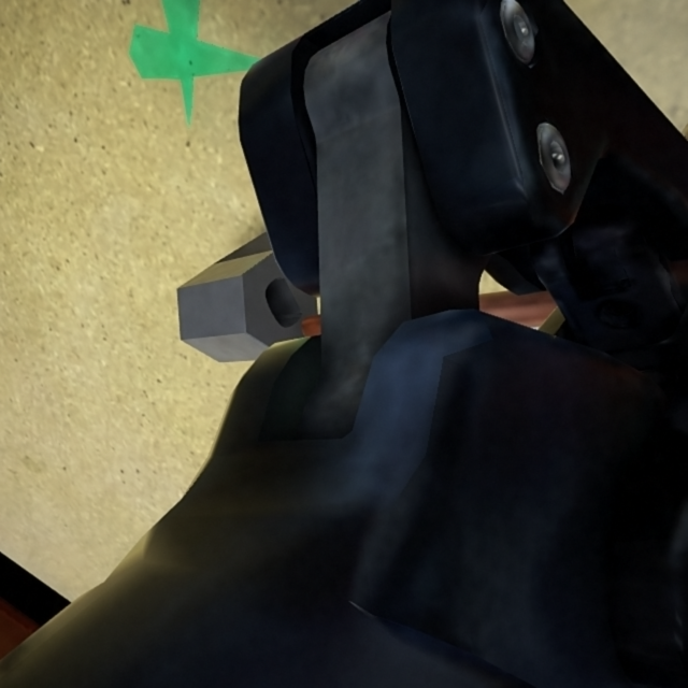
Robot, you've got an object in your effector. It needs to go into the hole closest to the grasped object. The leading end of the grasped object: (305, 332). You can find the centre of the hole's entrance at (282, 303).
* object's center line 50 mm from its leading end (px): (404, 322)
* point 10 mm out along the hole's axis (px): (301, 300)
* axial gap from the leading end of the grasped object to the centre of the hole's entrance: 2.6 mm
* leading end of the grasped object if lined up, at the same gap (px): (287, 302)
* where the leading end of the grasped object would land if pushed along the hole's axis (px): (301, 333)
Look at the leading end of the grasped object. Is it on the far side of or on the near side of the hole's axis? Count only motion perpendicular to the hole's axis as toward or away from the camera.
far side
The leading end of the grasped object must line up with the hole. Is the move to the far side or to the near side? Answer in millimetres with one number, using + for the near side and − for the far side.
6.7
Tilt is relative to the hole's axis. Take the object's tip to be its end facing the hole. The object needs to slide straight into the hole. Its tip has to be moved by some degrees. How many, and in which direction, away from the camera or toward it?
6 degrees, toward the camera.
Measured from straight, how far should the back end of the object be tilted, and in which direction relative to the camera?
6°, away from the camera
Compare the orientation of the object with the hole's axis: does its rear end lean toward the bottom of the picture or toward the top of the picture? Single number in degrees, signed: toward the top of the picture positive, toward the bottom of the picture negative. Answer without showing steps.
1
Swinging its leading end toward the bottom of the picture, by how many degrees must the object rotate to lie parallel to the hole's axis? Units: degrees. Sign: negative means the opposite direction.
-1
